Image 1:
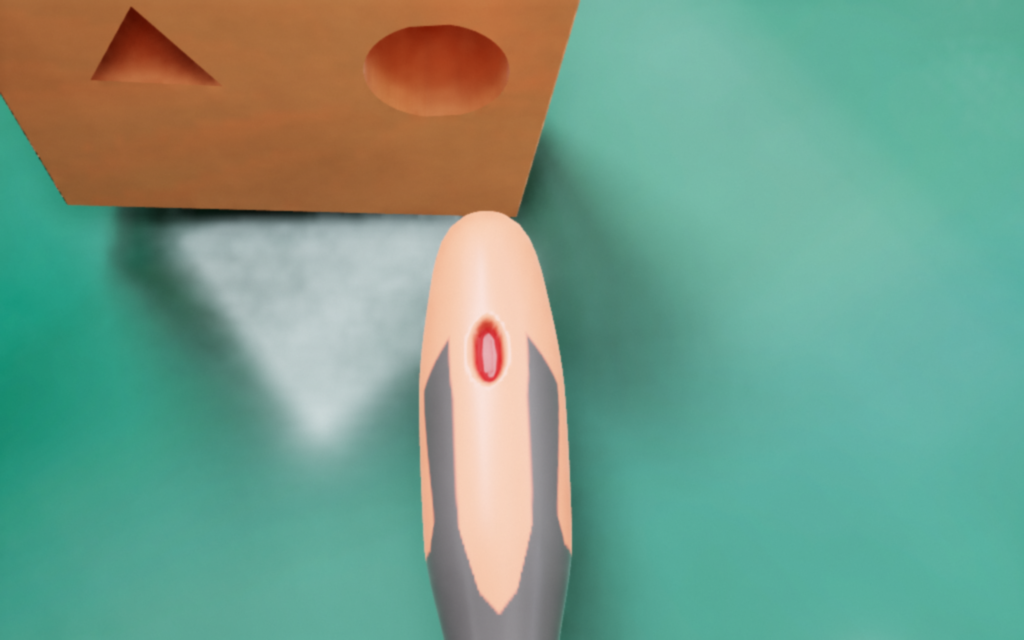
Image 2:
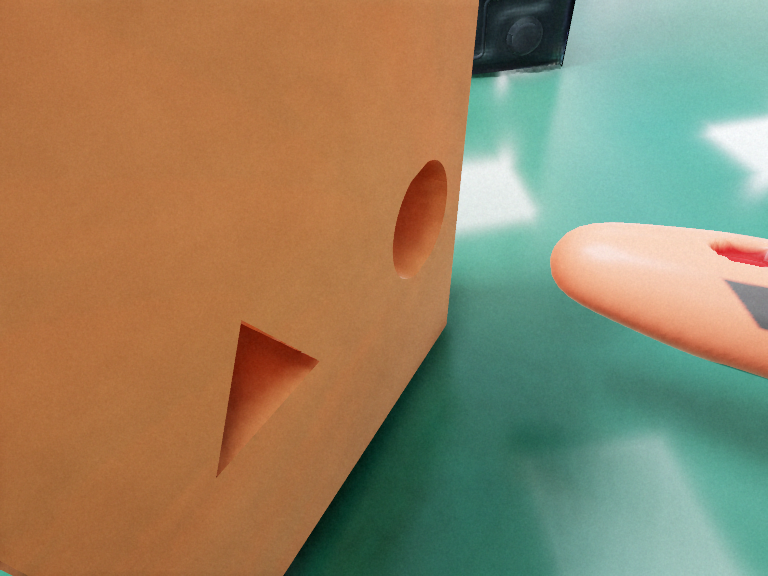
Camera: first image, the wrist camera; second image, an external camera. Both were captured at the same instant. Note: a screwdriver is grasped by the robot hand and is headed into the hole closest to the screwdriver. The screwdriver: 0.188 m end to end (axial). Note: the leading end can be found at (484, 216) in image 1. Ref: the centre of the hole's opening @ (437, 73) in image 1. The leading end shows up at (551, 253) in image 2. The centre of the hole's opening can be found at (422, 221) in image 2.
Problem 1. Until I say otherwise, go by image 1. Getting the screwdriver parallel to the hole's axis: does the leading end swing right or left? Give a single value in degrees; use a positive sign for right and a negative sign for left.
0

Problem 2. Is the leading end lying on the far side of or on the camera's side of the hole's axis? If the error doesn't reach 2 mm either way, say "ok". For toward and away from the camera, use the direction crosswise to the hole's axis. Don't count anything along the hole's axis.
Far side

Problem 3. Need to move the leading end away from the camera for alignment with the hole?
No
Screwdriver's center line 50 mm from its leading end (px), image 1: (496, 488)
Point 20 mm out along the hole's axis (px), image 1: (438, 164)
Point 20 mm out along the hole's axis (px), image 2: (508, 245)
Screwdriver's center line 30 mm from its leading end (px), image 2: (712, 295)
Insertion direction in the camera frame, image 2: [-0.86, -0.31, 0.40]
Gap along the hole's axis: 27.8 mm
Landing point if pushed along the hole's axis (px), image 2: (437, 222)
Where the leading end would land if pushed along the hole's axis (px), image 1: (479, 91)
